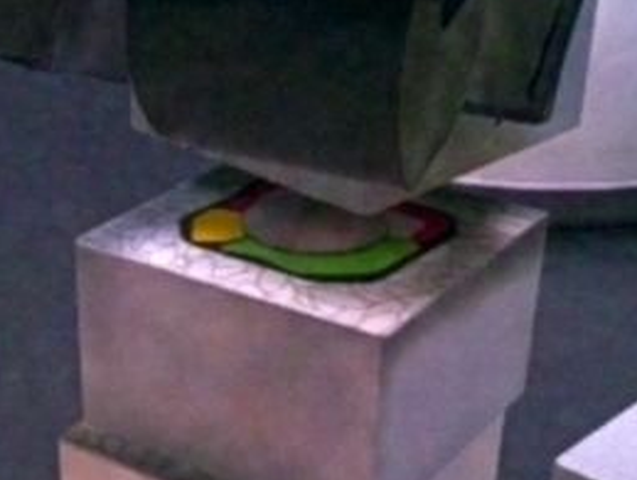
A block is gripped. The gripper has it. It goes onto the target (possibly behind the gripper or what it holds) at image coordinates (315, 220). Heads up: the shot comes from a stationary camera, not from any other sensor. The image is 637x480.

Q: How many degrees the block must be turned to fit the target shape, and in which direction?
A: 11° counterclockwise

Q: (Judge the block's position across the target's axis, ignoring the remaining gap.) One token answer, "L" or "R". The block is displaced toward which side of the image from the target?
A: R

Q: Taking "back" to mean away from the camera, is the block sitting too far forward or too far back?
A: too far back

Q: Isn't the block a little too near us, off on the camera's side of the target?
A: No

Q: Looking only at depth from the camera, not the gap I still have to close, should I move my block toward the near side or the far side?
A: Toward the near side.
